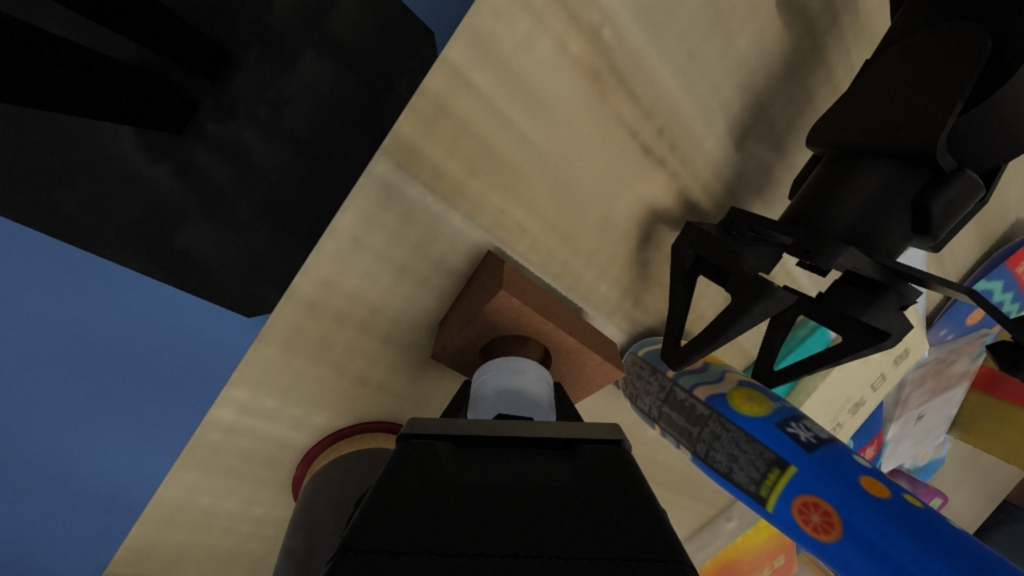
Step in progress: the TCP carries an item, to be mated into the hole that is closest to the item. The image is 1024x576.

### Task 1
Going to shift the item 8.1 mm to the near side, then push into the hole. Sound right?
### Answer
No. That move goes the wrong way. Swing the item's rear end 4° to the far side, pivoting on its leading end. Shift the item 8.1 mm to the far side. Then guide it straight in.
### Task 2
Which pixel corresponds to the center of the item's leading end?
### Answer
[512, 385]
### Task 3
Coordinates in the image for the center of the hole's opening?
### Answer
[514, 361]
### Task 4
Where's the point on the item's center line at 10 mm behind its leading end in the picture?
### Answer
[512, 401]
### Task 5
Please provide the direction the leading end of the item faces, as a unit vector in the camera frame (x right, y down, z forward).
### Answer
[0.02, -0.54, 0.84]
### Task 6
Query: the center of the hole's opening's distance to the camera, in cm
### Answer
19.3 cm
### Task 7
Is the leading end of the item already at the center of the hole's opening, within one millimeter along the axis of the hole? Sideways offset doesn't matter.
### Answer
no
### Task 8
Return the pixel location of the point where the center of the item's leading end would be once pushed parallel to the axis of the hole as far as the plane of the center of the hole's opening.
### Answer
[513, 351]
